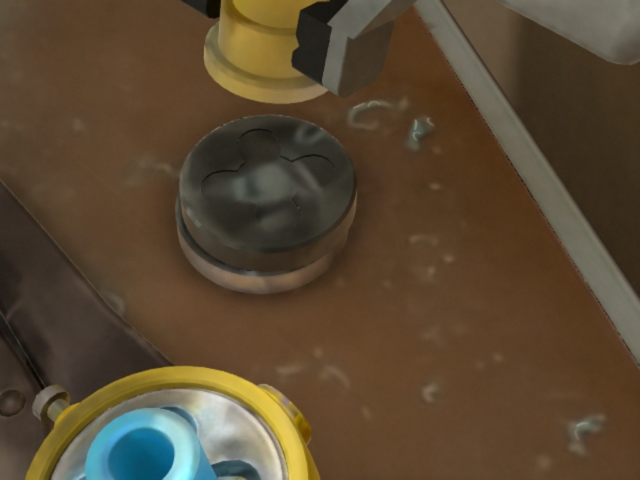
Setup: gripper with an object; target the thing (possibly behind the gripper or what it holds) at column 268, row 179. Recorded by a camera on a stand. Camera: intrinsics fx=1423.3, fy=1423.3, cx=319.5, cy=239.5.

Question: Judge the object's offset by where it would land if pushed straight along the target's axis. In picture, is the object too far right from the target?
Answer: Yes

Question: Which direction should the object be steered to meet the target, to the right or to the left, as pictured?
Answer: It should be steered to the left.

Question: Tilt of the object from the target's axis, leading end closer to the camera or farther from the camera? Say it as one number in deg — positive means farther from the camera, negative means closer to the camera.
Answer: -11

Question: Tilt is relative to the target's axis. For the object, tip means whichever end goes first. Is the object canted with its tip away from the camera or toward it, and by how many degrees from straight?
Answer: Tip toward the camera, 11°

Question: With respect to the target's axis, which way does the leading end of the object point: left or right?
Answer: left

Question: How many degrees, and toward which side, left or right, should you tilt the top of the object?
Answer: 6 degrees, left

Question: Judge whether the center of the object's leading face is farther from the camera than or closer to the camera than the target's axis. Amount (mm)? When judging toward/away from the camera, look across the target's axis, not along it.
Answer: closer, 7.1 mm

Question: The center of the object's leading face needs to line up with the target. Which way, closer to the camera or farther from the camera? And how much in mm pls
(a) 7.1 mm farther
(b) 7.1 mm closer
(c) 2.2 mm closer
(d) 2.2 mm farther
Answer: a

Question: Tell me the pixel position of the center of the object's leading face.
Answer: (272, 61)

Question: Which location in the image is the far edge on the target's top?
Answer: (266, 112)

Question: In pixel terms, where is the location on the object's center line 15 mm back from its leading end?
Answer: (278, 10)

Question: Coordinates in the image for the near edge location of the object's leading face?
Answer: (275, 103)

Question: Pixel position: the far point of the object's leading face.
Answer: (269, 22)

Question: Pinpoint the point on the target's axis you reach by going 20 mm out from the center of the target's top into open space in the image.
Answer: (266, 132)

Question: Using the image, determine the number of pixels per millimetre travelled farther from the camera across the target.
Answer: 2.8

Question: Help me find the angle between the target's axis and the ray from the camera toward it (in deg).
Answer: 39 deg

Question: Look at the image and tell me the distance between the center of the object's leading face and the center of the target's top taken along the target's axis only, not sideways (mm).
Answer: 54.7 mm

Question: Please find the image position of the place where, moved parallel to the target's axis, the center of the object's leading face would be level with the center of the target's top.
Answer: (276, 199)
